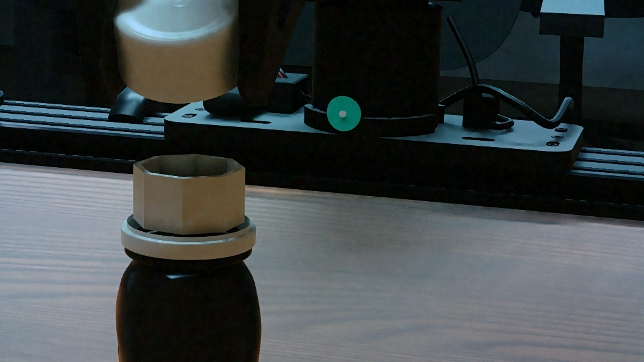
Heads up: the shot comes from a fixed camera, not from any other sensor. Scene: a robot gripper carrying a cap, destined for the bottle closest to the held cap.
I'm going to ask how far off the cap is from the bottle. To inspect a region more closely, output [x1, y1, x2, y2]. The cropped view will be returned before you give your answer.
[30, 0, 320, 290]
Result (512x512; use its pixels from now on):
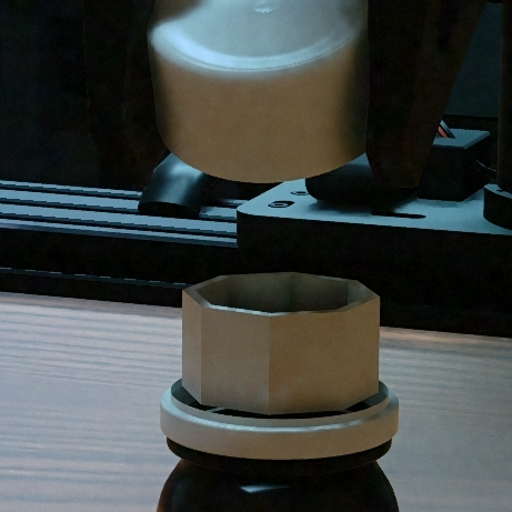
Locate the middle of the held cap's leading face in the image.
[276, 109]
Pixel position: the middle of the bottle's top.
[281, 293]
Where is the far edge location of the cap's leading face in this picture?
[271, 40]
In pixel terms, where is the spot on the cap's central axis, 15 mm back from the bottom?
[264, 9]
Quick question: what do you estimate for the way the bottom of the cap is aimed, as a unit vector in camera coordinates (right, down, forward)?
[0.04, 0.75, 0.66]
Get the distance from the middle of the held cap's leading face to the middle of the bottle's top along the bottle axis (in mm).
22 mm
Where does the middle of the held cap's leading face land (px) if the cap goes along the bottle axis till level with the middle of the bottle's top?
[275, 284]
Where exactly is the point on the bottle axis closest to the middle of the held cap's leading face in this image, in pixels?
[282, 116]
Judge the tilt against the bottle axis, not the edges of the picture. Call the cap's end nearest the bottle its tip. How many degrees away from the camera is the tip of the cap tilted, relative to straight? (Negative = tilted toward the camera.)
27°
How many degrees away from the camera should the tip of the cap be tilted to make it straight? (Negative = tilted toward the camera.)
-27°
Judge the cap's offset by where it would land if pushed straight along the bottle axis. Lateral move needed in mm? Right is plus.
1 mm
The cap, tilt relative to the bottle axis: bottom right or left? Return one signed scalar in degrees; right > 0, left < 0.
6
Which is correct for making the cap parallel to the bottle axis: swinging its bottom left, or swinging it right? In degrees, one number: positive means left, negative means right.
6
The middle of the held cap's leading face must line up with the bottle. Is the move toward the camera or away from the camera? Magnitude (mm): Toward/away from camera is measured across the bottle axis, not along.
toward, 5 mm
